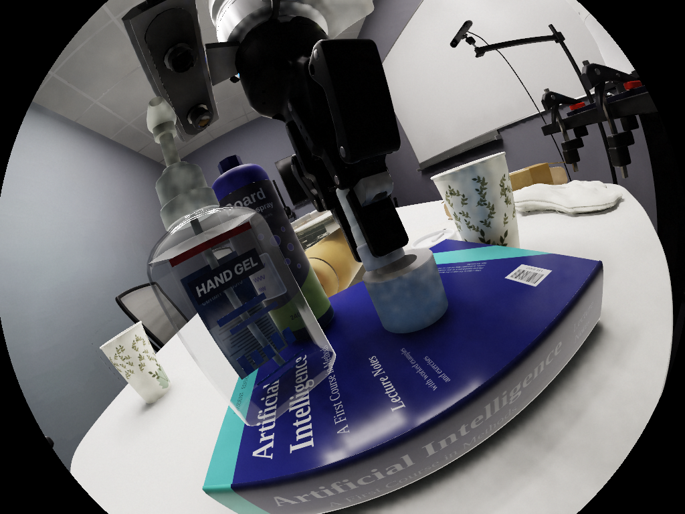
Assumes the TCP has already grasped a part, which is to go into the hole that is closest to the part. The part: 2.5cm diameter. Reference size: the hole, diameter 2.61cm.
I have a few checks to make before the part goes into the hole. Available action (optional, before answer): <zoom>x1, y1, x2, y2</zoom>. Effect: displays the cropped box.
<zoom>340, 210, 450, 320</zoom>
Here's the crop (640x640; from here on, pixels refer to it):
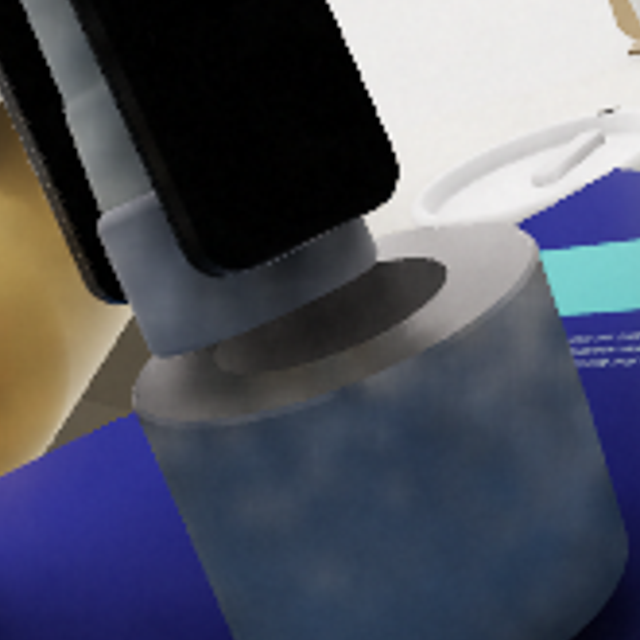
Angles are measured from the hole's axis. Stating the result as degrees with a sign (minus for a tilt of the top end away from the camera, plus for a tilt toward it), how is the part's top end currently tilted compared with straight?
-10°
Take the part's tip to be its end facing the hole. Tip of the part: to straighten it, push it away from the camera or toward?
Away
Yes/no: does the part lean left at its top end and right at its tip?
yes
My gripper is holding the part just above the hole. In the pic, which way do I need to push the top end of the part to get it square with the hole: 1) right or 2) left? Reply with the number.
1
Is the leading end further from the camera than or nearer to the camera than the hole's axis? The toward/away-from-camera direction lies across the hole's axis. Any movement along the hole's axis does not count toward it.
Nearer
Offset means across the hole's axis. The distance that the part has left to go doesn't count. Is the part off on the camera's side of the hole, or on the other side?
the camera's side
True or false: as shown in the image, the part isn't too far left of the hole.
False
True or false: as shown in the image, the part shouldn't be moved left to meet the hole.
True
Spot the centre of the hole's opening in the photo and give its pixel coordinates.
(329, 312)
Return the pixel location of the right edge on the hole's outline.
(444, 265)
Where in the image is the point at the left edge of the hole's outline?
(214, 359)
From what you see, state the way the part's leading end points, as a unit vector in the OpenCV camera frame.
[0.41, 0.91, 0.01]
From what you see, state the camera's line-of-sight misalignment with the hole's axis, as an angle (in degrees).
73°
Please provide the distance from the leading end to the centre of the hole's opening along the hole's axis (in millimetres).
4.4 mm
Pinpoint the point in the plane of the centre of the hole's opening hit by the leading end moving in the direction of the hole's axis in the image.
(282, 345)
